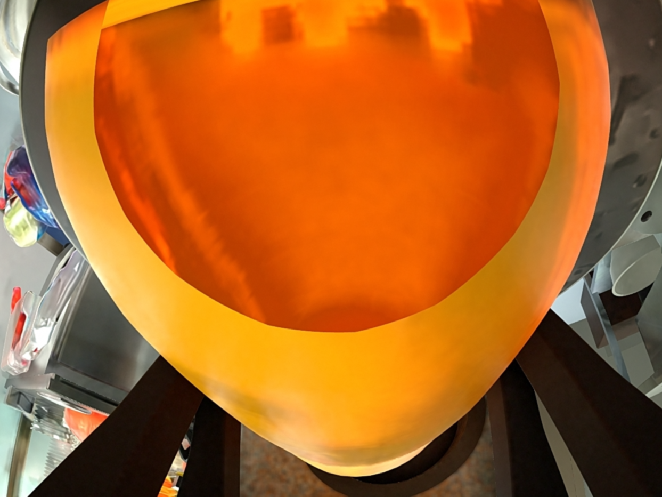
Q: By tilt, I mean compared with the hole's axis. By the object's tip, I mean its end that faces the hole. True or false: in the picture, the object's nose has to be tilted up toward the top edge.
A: True
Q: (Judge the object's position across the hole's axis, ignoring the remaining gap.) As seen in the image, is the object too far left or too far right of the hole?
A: Too far left
